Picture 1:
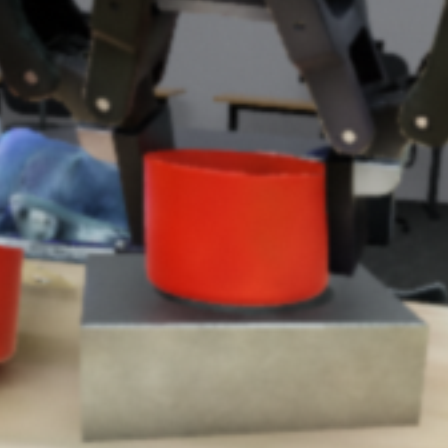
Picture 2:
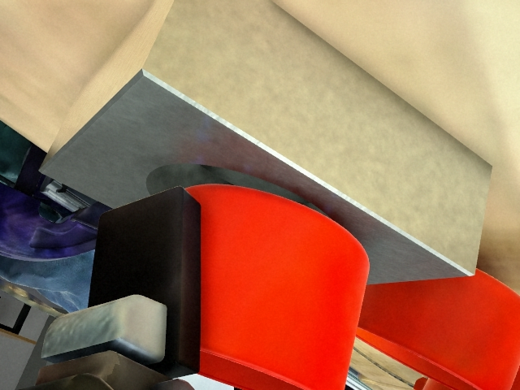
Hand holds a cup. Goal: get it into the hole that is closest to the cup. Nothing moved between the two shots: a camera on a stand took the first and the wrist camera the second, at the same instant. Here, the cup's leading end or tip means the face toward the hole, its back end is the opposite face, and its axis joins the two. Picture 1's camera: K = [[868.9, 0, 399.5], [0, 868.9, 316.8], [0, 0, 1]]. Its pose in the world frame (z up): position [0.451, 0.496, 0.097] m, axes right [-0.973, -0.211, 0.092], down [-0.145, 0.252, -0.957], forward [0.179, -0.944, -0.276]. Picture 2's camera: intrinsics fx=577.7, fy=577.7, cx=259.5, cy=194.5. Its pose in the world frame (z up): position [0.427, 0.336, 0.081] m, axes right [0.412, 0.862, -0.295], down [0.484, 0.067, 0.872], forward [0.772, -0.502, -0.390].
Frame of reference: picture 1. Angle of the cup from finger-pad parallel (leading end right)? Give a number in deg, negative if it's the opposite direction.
1
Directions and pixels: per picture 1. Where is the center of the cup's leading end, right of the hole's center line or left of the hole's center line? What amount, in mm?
left, 2.1 mm
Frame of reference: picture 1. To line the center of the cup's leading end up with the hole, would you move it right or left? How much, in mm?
right, 2.1 mm
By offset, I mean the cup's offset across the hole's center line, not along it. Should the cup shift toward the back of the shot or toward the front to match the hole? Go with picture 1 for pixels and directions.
Toward the back
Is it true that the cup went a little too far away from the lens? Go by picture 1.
No
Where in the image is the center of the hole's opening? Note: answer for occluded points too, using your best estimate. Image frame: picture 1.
(245, 288)
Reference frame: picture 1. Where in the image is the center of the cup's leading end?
(238, 284)
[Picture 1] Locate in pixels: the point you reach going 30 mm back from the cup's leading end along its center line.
(243, 179)
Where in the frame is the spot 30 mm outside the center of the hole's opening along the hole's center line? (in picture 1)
(250, 188)
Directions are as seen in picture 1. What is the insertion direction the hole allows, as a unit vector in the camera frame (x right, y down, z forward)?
[-0.09, 0.96, 0.28]
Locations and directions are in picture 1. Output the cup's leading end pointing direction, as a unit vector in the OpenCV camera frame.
[-0.10, 0.96, 0.27]
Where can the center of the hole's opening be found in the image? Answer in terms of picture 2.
(243, 217)
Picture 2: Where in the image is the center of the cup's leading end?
(269, 231)
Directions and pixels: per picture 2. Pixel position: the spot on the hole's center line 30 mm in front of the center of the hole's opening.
(204, 329)
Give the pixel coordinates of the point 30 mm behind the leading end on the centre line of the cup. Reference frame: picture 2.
(230, 350)
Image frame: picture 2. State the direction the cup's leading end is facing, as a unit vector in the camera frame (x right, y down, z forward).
[0.30, -0.87, 0.39]
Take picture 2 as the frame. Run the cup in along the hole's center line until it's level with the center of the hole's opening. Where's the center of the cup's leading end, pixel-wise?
(273, 218)
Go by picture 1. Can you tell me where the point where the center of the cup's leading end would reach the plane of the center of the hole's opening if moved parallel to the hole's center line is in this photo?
(238, 296)
